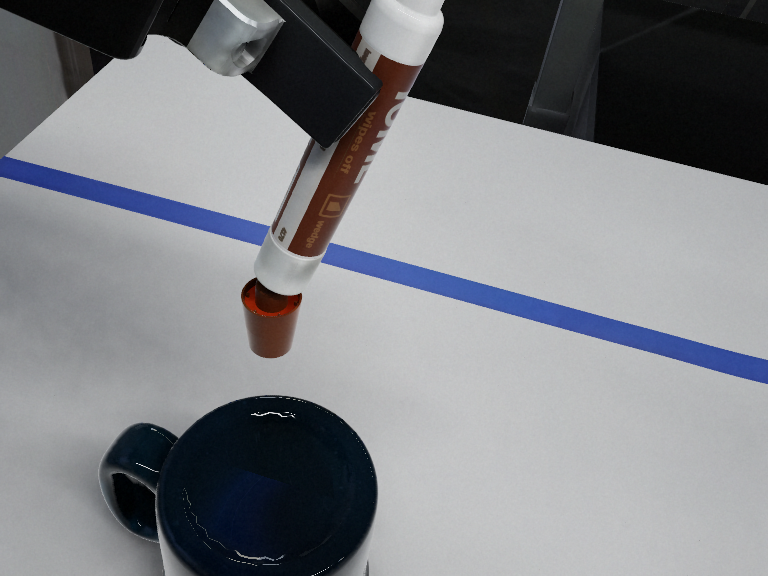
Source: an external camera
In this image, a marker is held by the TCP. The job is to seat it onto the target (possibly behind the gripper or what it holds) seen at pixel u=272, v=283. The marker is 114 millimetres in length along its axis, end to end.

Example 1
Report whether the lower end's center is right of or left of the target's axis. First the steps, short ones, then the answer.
Lower end at (281, 274), target at (272, 283)
Gap along the axis ≈ 3.2 mm
Pushed straight on, it lands at (281, 281)
Its miss has a component of 8.9 px right
Scale that way ≈ 3.27 px/mm
Offset = 8.9 / 3.27 = 2.7 mm
Answer: Right

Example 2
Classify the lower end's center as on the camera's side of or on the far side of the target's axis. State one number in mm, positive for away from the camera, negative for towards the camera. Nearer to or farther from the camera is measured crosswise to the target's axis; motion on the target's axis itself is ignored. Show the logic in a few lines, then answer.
Lower end at (281, 274), target at (272, 283)
Gap along the axis ≈ 3.2 mm
Pushed straight on, it lands at (281, 281)
Its miss has a component of 2.0 px away from the camera
Scale that way ≈ 2.3 px/mm
Offset = 2.0 / 2.3 = 0.9 mm
Answer: 0.9

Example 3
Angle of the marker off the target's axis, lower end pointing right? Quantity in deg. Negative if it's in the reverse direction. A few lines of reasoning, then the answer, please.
Lower end at (281, 274)
50 mm back along its center line: (342, 147)
If it were straight, that would be at (285, 136)
The difference has a component of 57.6 px right
At about 3.85 px/mm, that's 57.6 / 3.85 = 15.0 mm
Its upper end leans asin(15.0 / 50) = 17° that way, so its lower end points left
Answer: -17

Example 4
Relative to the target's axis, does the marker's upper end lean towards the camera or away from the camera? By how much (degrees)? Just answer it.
0°

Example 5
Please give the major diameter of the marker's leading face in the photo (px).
58 px

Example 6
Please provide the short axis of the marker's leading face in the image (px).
39 px

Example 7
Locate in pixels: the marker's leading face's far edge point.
(281, 254)

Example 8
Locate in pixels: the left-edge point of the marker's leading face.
(253, 266)

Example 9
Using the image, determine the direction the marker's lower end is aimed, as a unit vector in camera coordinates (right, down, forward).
[-0.41, 0.66, 0.63]
